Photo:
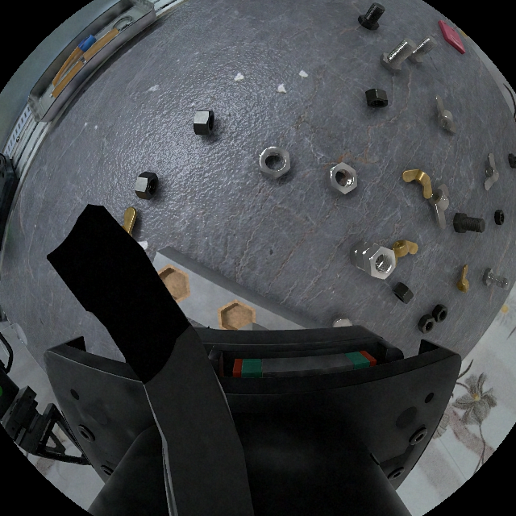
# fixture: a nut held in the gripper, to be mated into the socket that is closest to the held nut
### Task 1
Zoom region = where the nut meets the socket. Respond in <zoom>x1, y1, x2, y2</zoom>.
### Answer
<zoom>180, 270, 300, 390</zoom>
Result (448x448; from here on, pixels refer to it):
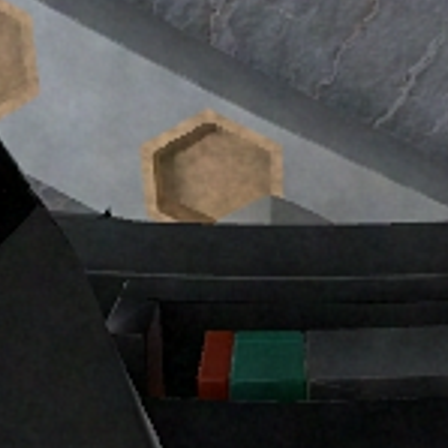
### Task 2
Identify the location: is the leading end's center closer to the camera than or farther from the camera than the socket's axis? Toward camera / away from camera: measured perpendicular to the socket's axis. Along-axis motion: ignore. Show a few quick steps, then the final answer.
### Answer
Leading end at (273, 256), socket at (212, 182)
Gap along the axis ≈ 30.3 mm
Pushed straight in, it lands at (275, 177)
Its miss has a component of 12.0 px closer to the camera
Scale that way ≈ 4.05 px/mm
Offset = 12.0 / 4.05 = 3.0 mm
Answer: closer
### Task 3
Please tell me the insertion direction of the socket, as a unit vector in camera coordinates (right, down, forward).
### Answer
[-0.01, -0.21, 0.98]
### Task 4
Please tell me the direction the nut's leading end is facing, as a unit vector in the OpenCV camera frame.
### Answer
[-0.01, -0.18, 0.98]
